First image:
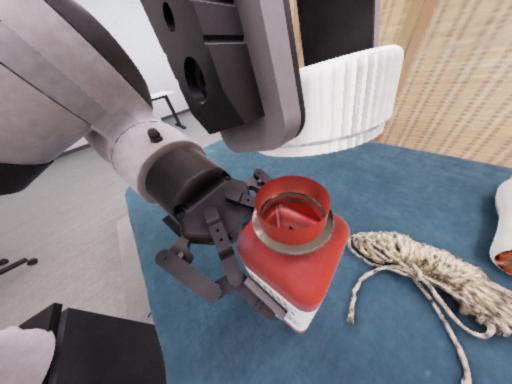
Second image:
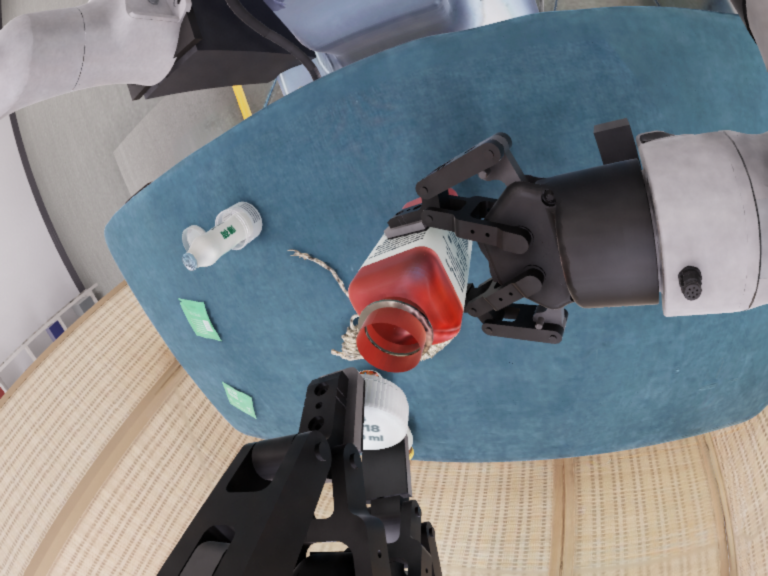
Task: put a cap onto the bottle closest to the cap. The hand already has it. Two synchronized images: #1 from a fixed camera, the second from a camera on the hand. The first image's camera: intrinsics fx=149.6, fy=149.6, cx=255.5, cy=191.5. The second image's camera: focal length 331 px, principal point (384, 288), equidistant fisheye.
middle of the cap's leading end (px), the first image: (309, 135)
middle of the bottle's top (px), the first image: (290, 214)
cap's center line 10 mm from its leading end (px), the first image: (308, 102)
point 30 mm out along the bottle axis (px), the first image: (289, 168)
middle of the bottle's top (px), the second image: (394, 333)
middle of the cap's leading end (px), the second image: (365, 399)
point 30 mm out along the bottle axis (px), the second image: (378, 372)
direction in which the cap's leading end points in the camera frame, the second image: [0.08, -0.57, 0.82]
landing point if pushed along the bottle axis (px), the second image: (389, 341)
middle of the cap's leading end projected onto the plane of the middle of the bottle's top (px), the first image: (304, 213)

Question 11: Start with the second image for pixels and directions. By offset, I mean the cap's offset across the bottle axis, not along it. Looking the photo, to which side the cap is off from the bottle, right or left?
Left

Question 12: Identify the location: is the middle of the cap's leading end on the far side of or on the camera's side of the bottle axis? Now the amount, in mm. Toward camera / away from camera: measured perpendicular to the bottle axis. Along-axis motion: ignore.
7.0 mm to the far side

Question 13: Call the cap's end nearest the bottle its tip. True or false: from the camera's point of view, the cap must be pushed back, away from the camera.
False

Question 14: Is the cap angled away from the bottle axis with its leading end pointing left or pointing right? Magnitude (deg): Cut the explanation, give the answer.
11.1° left

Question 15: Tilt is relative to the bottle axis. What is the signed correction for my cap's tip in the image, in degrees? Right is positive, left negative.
11.1°

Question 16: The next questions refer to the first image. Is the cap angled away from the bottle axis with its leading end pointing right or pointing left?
right

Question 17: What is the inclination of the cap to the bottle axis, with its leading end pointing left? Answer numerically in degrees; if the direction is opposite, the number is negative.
-5.7

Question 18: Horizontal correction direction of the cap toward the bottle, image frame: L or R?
L

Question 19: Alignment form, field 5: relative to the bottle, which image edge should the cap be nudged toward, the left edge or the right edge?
Left edge
